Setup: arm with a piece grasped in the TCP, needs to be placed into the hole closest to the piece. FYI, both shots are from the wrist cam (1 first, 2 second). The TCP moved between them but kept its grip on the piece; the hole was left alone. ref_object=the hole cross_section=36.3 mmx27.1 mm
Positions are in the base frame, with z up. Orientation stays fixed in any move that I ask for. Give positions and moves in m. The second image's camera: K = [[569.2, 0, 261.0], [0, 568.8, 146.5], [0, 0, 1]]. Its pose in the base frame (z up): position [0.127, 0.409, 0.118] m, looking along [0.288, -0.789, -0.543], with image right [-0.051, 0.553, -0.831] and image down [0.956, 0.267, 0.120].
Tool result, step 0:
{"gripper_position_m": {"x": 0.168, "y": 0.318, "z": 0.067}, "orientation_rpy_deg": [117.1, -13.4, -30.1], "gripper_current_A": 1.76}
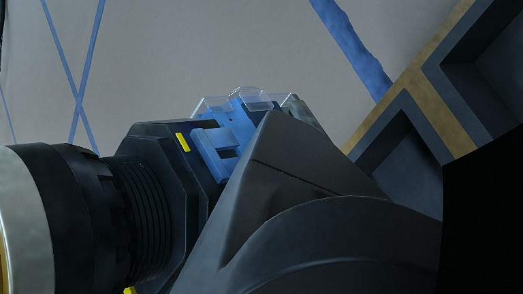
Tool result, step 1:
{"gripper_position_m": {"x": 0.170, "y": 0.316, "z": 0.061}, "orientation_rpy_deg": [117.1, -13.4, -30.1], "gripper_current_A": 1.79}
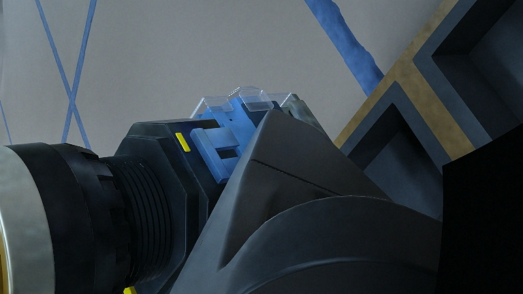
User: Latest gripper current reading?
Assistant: 1.79 A
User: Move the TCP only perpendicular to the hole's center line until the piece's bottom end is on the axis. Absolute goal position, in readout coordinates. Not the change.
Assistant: {"x": 0.176, "y": 0.318, "z": 0.061}
